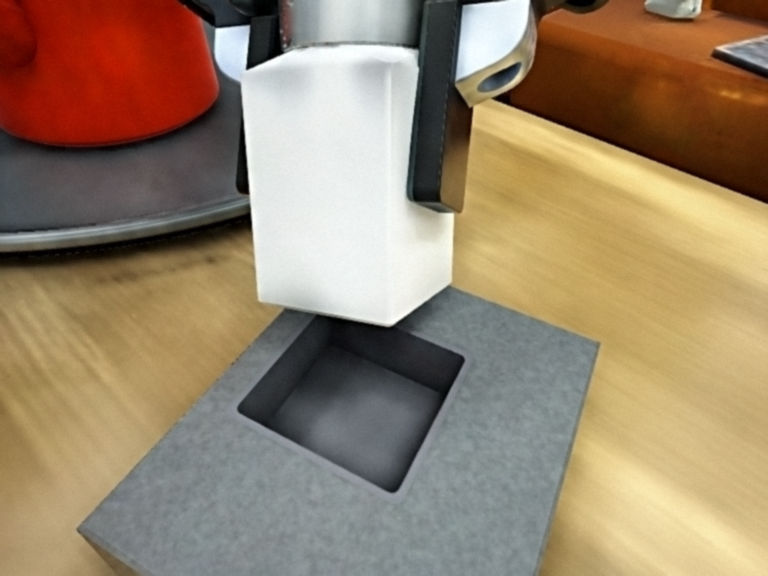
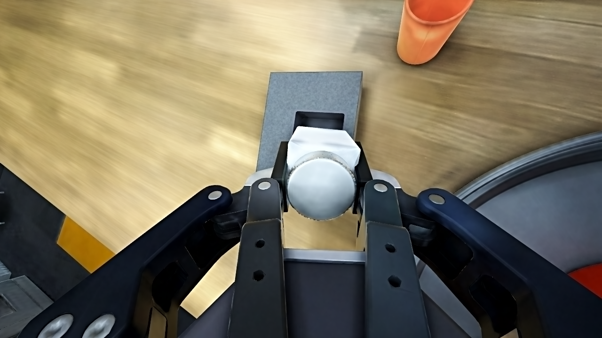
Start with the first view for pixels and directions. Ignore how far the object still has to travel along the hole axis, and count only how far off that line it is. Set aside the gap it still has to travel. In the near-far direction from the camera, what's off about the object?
It's too far from the camera.

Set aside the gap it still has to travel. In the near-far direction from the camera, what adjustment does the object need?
Move it nearer the camera.

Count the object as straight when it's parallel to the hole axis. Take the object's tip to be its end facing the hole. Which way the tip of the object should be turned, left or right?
It should be turned to the left.

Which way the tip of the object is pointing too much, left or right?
It points too much to the right.

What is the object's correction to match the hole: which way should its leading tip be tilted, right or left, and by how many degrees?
Left, 2.6 degrees

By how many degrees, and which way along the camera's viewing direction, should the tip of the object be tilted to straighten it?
26.8° away from the camera
